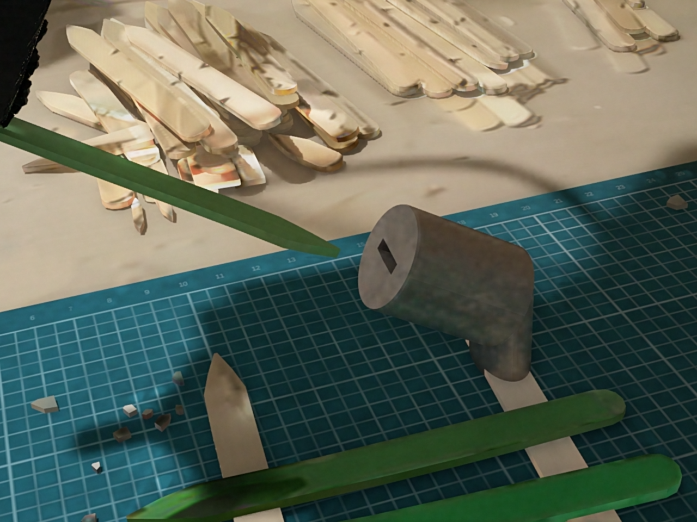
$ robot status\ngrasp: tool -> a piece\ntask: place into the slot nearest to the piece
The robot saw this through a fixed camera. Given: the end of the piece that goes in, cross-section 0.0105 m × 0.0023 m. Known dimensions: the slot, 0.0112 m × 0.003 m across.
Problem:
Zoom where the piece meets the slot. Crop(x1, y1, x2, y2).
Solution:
crop(170, 110, 460, 400)
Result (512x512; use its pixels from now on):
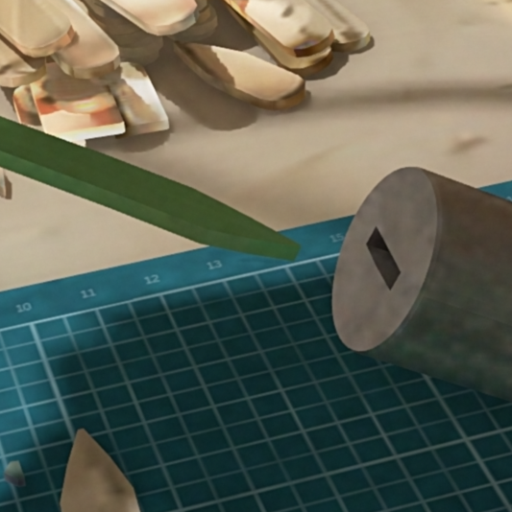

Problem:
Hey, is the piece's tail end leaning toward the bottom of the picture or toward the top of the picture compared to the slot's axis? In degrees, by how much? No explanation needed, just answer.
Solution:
up, 2°

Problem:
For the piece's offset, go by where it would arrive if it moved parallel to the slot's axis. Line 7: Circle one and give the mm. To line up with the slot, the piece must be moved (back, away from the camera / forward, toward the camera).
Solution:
Forward, toward the camera, 8.0 mm

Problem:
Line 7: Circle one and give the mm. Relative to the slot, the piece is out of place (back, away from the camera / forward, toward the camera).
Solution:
Back, away from the camera, 8.0 mm
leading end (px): (297, 252)
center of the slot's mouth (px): (382, 258)
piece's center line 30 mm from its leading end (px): (81, 173)
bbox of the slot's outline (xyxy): [365, 225, 401, 292]
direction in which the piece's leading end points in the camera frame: [0.85, 0.31, 0.42]
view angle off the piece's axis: 66°

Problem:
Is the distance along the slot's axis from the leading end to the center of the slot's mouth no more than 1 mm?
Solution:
no
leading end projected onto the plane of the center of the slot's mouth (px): (347, 269)
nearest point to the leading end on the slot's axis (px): (331, 240)
